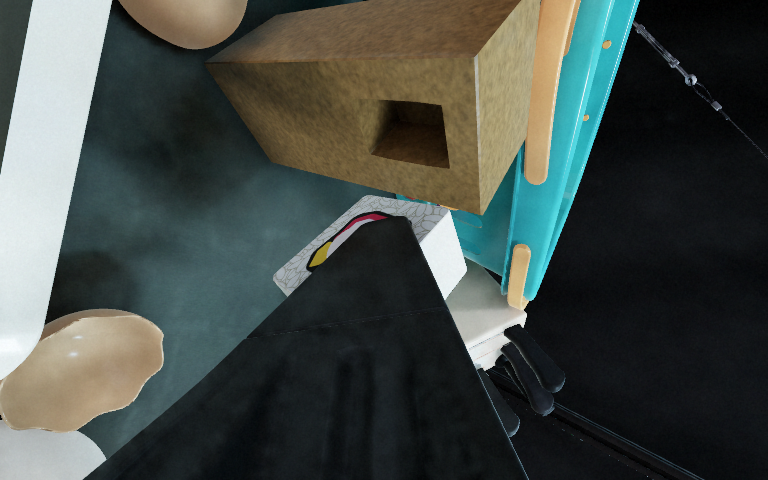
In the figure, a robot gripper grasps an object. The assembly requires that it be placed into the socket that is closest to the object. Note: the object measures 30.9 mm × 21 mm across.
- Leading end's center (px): [415, 228]
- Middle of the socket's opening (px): [399, 133]
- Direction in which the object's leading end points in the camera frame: [0.64, -0.64, 0.43]
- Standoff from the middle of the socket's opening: 0.025 m
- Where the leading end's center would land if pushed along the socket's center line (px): [453, 171]

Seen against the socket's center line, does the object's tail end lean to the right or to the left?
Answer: Left

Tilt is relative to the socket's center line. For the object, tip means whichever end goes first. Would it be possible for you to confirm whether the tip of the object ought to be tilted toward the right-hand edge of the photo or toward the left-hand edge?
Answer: It ought to be tilted toward the left-hand edge.

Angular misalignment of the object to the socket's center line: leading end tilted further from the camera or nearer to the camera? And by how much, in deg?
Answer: Further, 1.0°

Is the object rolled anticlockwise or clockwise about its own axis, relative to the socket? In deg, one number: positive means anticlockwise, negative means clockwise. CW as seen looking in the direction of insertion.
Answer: +12.6

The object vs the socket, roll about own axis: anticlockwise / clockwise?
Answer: Anticlockwise
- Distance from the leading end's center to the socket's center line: 0.021 m
